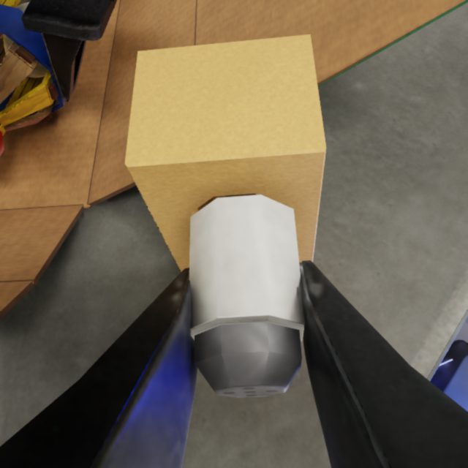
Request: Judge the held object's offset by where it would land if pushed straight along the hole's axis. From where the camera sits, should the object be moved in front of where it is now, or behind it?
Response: behind
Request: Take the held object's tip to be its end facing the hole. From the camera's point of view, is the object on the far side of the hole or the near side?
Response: The near side
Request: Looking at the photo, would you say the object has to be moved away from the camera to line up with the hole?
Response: Yes
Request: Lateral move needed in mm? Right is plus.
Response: -1.1 mm
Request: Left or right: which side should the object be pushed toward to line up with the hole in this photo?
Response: left
